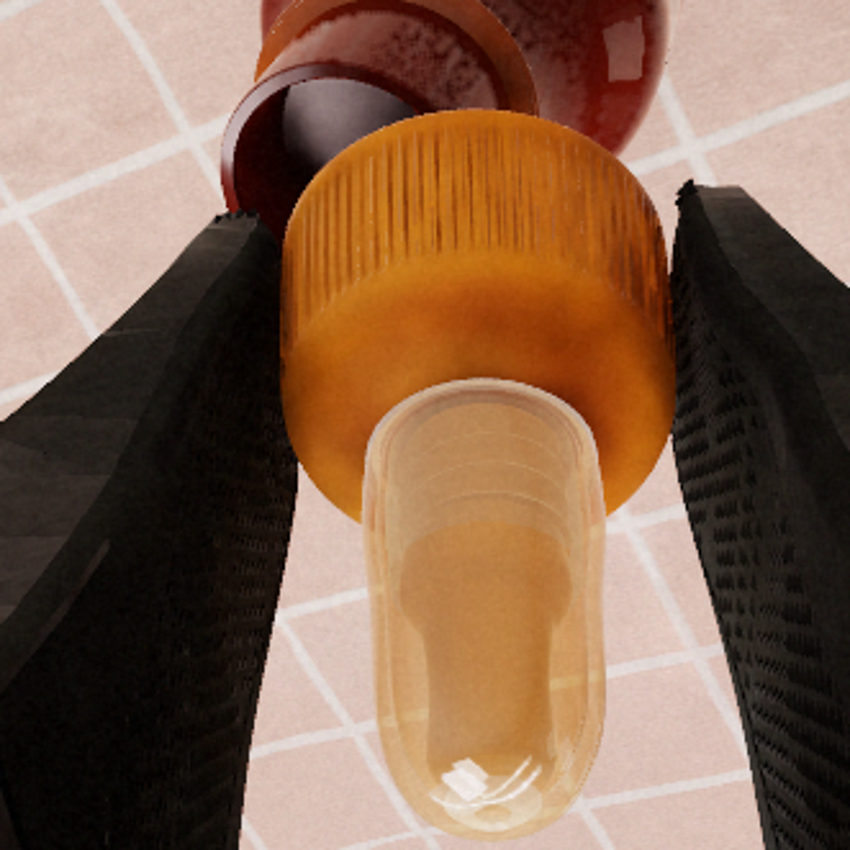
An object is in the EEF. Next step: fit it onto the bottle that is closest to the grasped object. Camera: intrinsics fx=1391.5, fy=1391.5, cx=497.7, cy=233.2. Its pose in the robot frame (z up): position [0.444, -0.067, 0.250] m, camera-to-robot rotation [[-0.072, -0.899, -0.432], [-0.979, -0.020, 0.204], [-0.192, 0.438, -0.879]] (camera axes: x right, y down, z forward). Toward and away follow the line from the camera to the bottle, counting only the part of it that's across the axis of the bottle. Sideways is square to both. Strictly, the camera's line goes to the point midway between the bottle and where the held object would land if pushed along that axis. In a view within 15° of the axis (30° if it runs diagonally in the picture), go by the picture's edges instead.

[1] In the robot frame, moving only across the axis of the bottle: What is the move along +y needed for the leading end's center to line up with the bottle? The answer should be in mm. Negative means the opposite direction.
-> 14
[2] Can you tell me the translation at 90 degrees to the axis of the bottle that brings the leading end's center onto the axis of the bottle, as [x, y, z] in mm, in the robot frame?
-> [3.3, 13.8, 0.0]
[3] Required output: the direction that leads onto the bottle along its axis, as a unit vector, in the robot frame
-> [0.00, 0.00, -1.00]
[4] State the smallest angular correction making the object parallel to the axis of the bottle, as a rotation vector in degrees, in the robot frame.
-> [-11, 13, 0]
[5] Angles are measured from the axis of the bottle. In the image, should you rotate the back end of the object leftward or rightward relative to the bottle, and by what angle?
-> Leftward, 17°
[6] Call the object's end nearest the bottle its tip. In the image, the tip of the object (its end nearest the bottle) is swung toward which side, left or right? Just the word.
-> left
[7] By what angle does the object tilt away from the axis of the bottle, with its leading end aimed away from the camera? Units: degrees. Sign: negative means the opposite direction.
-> -5
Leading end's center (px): (474, 265)
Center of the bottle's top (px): (343, 188)
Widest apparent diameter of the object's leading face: 381 px
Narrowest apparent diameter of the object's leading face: 292 px
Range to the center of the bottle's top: 12.8 cm
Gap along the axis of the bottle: 8 mm
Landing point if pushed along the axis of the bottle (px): (493, 223)
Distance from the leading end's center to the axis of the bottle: 14 mm
